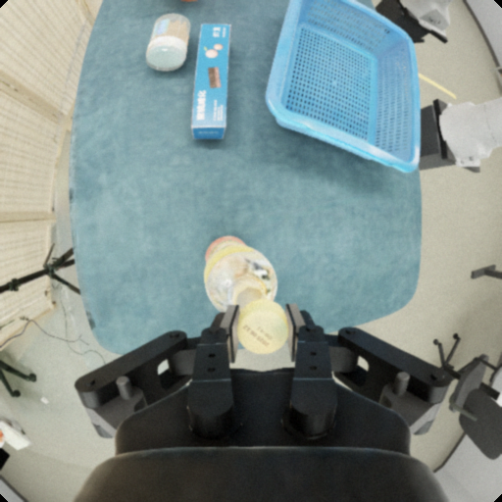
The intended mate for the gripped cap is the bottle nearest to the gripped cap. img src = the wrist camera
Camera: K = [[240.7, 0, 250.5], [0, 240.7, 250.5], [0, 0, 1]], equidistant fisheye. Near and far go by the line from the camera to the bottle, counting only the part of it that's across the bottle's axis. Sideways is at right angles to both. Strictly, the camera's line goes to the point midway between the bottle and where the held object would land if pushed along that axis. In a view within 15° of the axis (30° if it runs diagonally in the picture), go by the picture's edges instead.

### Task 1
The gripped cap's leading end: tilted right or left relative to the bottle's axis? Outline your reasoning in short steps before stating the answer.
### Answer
Leading end at [262, 321]
10 mm back along its center line: [262, 328]
If it were straight, that would be at [266, 328]
The difference has a component of 3.3 px left
At about 1.67 px/mm, that's 3.3 / 1.67 = 2.0 mm
Its tail end leans asin(2.0 / 10) = 12° that way, so its leading end points right
=> Right
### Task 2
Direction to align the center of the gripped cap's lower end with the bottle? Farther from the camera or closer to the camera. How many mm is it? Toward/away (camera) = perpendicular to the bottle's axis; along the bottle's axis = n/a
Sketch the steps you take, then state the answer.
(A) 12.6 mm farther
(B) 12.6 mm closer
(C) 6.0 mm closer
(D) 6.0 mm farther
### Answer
Leading end at [262, 321], bottle at [250, 301]
Gap along the axis ≈ 25.0 mm
Pushed straight on, it lands at [255, 307]
Its miss has a component of 7.5 px farther from the camera
Scale that way ≈ 1.26 px/mm
Offset = 7.5 / 1.26 = 6.0 mm
=> C
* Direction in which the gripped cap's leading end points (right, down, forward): [0.04, -0.15, 0.99]
